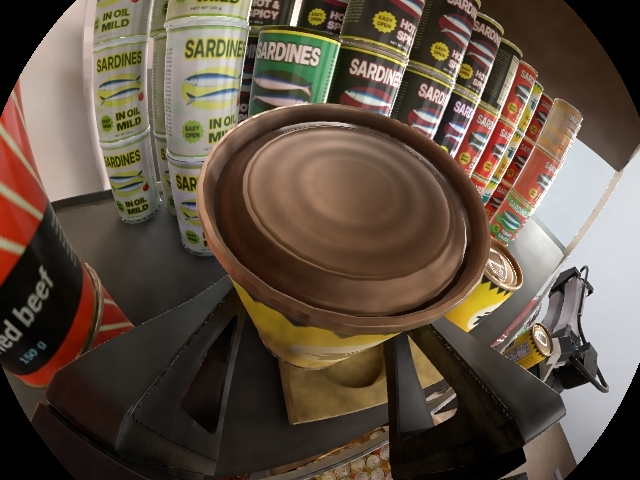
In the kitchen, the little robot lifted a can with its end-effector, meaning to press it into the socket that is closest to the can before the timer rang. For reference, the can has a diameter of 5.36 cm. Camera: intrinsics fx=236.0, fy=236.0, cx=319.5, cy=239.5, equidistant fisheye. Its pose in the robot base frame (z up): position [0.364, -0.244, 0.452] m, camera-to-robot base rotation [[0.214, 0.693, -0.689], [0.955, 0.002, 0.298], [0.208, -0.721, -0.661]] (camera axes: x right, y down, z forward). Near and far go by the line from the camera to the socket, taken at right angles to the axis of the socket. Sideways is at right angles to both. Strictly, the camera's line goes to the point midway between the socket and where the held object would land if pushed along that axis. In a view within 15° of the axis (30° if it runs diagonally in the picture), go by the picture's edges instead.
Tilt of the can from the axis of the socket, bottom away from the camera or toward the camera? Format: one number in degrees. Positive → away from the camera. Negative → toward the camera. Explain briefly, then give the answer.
Bottom at [311, 314]
50 mm back along its center line: [327, 267]
If it were straight, that would be at [339, 240]
The difference has a component of 26.9 px toward the camera
At about 2.28 px/mm, that's 26.9 / 2.28 = 11.8 mm
Its tail end leans asin(11.8 / 50) = 14° that way, so its bottom points away from the camera
Answer: 14
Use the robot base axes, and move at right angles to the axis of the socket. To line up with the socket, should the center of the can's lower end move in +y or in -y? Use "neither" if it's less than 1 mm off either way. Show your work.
Move right ≈ 26.0 mm, along [0.67, 0.74, 0.00]
Move away from the camera ≈ 9.3 mm, along [-0.74, 0.67, 0.00]
y: 26.0 × 0.74 + 9.3 × 0.67 = 25.5 mm
Answer: +y
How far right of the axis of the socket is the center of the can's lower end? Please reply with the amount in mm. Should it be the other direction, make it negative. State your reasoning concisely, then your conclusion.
Bottom at [311, 314], socket at [353, 341]
Gap along the axis ≈ 17.7 mm
Pushed straight in, it lands at [305, 330]
Its miss has a component of 47.0 px left
Scale that way ≈ 1.81 px/mm
Offset = 47.0 / 1.81 = 26.0 mm
Answer: -26.0
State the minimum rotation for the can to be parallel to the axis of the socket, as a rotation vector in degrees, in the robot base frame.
[-7, -12, 0]
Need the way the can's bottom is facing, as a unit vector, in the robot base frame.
[-0.20, 0.13, -0.97]
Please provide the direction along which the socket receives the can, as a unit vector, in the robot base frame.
[0.00, 0.00, -1.00]
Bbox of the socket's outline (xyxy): [305, 300, 397, 387]
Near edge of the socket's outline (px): [331, 381]
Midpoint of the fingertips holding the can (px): [318, 286]
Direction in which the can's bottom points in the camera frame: [-0.13, 0.56, 0.82]
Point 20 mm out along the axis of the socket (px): [366, 325]
